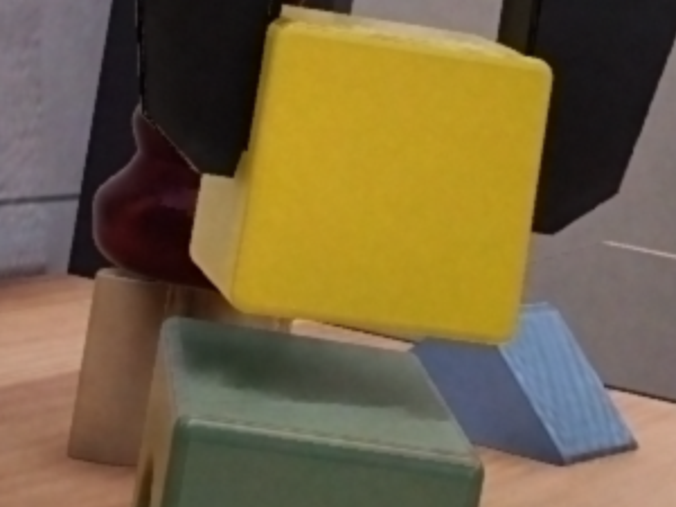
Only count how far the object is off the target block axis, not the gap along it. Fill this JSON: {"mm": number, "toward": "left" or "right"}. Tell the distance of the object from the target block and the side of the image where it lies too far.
{"mm": 2.2, "toward": "right"}

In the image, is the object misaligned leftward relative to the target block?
No

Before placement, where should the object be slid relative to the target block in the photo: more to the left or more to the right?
It should be slid more to the left.
